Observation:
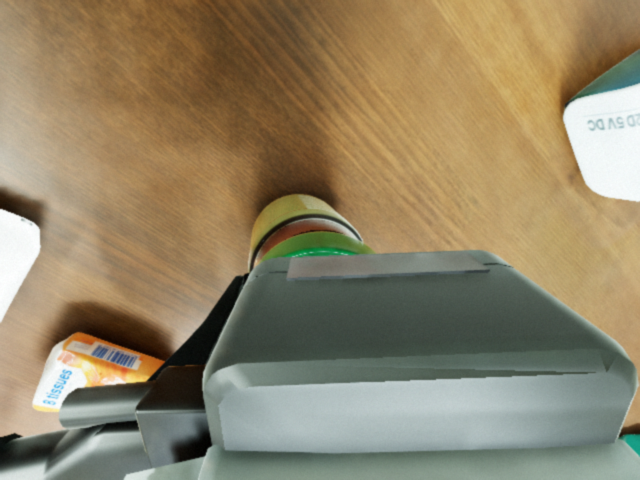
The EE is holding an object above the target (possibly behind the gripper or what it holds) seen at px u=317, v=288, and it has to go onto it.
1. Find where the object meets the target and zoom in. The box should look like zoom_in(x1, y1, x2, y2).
zoom_in(180, 180, 390, 390)
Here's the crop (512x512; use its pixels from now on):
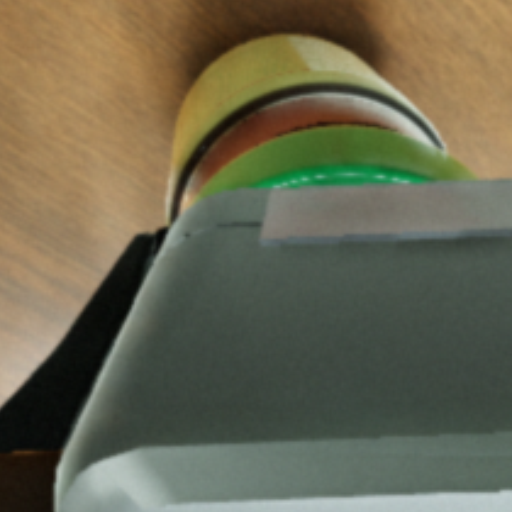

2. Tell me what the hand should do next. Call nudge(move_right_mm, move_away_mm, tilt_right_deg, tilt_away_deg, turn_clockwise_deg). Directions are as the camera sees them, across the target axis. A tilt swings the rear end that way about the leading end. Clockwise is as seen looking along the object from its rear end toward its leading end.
nudge(0.5, -1.2, 9, 2, 0)

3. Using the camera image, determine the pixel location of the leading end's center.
[344, 295]

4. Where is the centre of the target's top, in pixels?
[335, 265]

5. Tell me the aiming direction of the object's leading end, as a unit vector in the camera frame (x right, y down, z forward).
[-0.02, -0.34, 0.94]

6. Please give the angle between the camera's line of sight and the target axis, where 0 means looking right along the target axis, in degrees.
29.1°

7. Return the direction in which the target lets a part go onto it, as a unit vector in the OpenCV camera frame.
[-0.19, -0.31, 0.93]

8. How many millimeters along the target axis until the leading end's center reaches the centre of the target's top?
9.6 mm

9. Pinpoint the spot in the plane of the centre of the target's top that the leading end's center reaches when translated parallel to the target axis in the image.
[335, 271]
